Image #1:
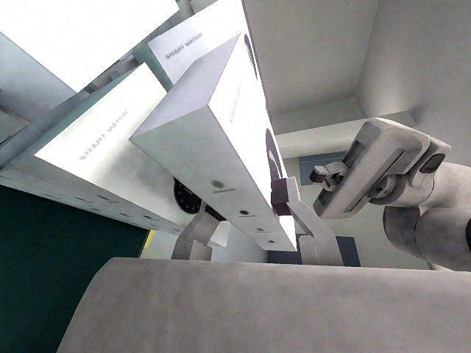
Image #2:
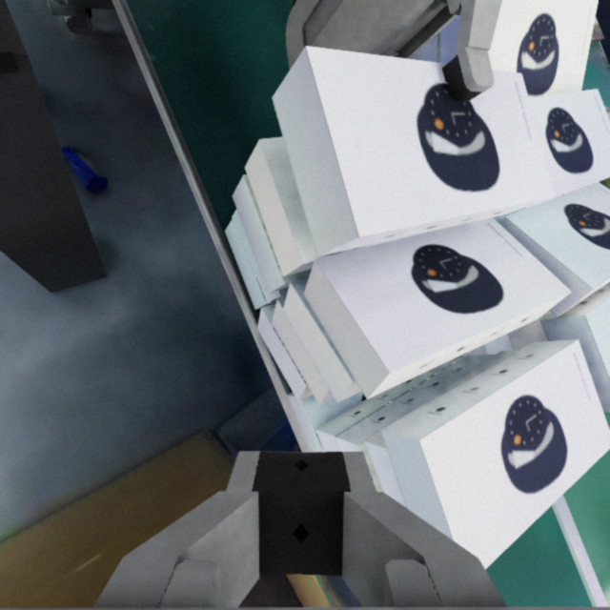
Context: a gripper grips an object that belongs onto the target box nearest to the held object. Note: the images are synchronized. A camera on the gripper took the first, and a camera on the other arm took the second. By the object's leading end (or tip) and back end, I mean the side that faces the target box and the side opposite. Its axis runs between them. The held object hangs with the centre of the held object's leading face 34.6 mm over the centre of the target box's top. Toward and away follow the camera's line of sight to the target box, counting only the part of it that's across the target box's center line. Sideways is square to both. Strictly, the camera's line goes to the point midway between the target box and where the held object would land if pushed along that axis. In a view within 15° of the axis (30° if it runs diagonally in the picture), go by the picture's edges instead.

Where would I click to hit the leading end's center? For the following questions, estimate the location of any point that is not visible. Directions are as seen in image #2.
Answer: [409, 167]
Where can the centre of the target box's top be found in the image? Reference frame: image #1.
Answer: [197, 181]
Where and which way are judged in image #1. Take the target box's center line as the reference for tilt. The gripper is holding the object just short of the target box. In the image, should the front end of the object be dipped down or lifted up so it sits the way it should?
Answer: up
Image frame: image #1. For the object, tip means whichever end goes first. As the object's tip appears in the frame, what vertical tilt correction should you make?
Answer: Tip tilted up
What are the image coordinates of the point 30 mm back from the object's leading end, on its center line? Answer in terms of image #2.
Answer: [451, 141]
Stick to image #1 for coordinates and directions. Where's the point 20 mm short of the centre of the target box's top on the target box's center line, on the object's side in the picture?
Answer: [216, 179]
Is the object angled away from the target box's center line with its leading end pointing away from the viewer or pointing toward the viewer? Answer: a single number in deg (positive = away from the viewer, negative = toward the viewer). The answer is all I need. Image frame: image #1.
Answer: 1
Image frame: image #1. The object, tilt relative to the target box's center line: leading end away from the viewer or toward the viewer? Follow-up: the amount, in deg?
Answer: Away, 1°
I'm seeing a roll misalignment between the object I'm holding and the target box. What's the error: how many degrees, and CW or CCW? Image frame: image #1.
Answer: 2° CW
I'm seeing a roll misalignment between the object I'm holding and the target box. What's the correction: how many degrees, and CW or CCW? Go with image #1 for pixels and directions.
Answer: 2° CCW
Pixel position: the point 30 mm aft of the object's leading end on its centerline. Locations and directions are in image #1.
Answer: [272, 173]
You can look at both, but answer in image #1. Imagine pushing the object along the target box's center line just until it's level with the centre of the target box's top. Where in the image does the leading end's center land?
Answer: [205, 181]
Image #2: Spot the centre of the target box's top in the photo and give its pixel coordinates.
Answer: [383, 182]
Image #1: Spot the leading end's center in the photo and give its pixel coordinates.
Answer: [238, 179]
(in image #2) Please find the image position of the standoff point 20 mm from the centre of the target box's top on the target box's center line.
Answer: [402, 167]
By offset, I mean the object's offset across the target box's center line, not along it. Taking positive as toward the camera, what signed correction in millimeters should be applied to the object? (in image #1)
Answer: +12 mm
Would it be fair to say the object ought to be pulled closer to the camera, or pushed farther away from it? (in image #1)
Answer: pulled
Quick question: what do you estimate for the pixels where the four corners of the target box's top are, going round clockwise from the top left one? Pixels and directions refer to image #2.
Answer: [258, 138], [443, 119], [477, 215], [302, 264]
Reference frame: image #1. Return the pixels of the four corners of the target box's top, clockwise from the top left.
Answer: [31, 155], [144, 61], [237, 188], [226, 248]
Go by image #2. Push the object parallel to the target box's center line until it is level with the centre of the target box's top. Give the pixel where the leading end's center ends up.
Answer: [375, 192]
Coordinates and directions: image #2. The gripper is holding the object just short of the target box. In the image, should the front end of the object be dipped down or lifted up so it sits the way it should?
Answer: down
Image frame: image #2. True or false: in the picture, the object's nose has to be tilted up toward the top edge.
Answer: False
